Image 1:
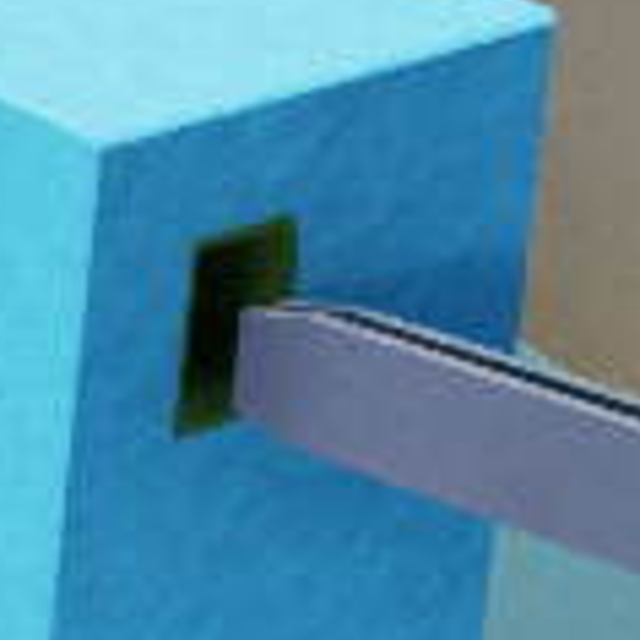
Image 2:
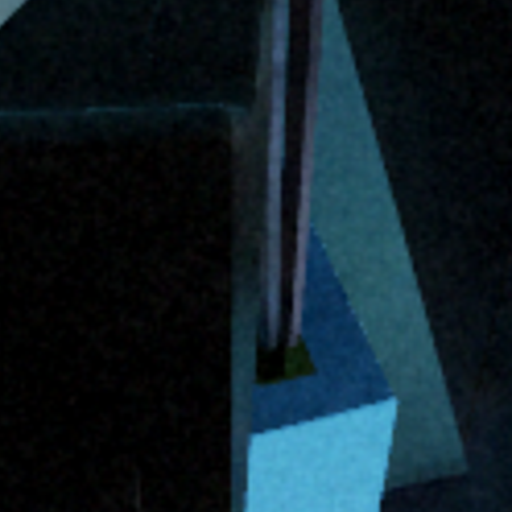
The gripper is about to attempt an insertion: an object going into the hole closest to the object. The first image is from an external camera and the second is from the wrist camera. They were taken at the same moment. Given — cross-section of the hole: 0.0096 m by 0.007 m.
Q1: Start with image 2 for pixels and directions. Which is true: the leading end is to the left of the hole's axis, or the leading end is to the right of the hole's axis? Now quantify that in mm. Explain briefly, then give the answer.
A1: Leading end at (275, 331), hole at (272, 347)
Gap along the axis ≈ 2.5 mm
Pushed straight in, it lands at (275, 343)
Its miss has a component of 2.6 px to the right
Scale that way ≈ 8.13 px/mm
Offset = 2.6 / 8.13 = 0.3 mm
So: 0.3 mm right
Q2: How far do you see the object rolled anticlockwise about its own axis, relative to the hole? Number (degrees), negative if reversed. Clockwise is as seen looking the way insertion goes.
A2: -4
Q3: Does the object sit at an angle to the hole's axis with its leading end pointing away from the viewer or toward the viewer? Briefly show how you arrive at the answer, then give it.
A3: Leading end at (275, 331)
50 mm back along its center line: (288, 46)
If it were straight, that would be at (285, 17)
The difference has a component of 27.5 px toward the viewer
At about 6.43 px/mm, that's 27.5 / 6.43 = 4.3 mm
Its back end leans asin(4.3 / 50) = 5° that way, so its leading end points away from the viewer
So: Away
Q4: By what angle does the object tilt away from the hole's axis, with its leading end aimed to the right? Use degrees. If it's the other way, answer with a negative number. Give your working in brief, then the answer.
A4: Leading end at (275, 331)
50 mm back along its center line: (288, 46)
If it were straight, that would be at (285, 17)
The difference has a component of 4.0 px to the right
At about 10.35 px/mm, that's 4.0 / 10.35 = 0.4 mm
Its back end leans asin(0.4 / 50) = 0° that way
So: 0
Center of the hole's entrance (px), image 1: (237, 324)
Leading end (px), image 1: (263, 353)
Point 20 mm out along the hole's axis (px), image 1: (517, 461)
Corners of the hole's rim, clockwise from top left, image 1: (198, 251), (295, 223), (276, 397), (179, 426)
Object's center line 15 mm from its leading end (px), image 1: (479, 431)
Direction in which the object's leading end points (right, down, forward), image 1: [-0.74, -0.29, 0.60]
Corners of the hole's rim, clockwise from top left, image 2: (234, 325), (287, 313), (312, 369), (256, 383)
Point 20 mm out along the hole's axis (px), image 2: (276, 243)
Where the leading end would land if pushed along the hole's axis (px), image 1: (229, 337)
